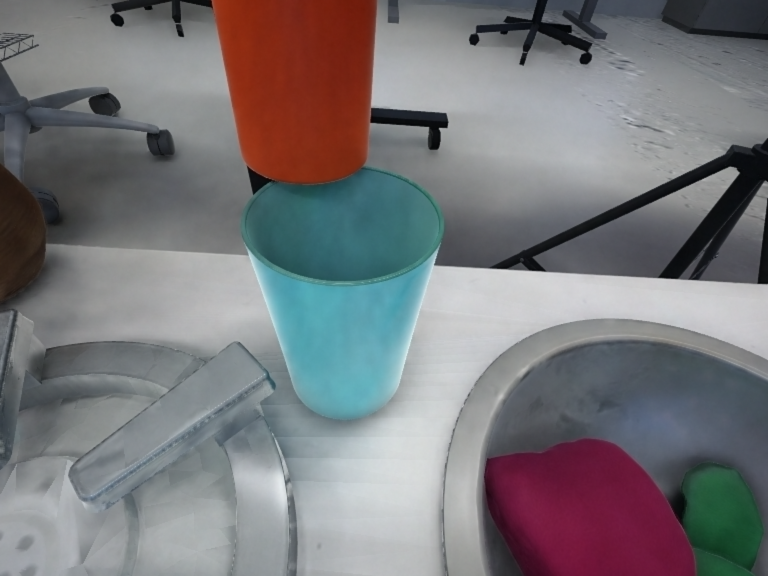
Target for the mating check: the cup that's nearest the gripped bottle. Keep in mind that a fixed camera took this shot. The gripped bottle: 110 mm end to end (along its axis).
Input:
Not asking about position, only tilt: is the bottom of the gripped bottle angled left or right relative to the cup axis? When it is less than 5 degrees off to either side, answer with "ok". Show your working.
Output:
Bottom at [306, 154]
30 mm back along its center line: [298, 25]
If it were straight, that would be at [295, 25]
The difference has a component of 3.3 px right
At about 4.65 px/mm, that's 3.3 / 4.65 = 0.7 mm
Its top leans asin(0.7 / 30) = 1° that way, so its bottom points left
Final answer: ok
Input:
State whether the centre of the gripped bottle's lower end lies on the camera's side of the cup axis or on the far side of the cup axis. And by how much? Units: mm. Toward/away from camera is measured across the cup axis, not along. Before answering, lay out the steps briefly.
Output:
Bottom at [306, 154], cup at [344, 213]
Gap along the axis ≈ 1.9 mm
Pushed straight in, it lands at [307, 161]
Its miss has a component of 53.0 px away from the camera
Scale that way ≈ 2.08 px/mm
Offset = 53.0 / 2.08 = 25.5 mm
Final answer: Far side, 25.5 mm
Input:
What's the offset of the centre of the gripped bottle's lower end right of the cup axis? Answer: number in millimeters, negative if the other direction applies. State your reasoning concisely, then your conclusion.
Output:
Bottom at [306, 154], cup at [344, 213]
Gap along the axis ≈ 1.9 mm
Pushed straight in, it lands at [307, 161]
Its miss has a component of 34.3 px left
Scale that way ≈ 3.93 px/mm
Offset = 34.3 / 3.93 = 8.7 mm
Final answer: -8.7
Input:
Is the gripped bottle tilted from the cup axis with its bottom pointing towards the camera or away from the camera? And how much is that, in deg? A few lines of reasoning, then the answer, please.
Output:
Bottom at [306, 154]
30 mm back along its center line: [298, 25]
If it were straight, that would be at [295, 25]
The difference has a component of 0.4 px away from the camera
At about 1.15 px/mm, that's 0.4 / 1.15 = 0.3 mm
Its top leans asin(0.3 / 30) = 1° that way, so its bottom points towards the camera
Final answer: Towards, 1 degree
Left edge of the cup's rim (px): [245, 216]
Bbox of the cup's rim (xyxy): [245, 166, 439, 280]
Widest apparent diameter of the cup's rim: 194 px
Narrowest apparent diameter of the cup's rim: 114 px
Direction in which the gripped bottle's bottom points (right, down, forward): [-0.08, 0.70, 0.70]
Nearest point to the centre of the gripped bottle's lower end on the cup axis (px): [344, 206]
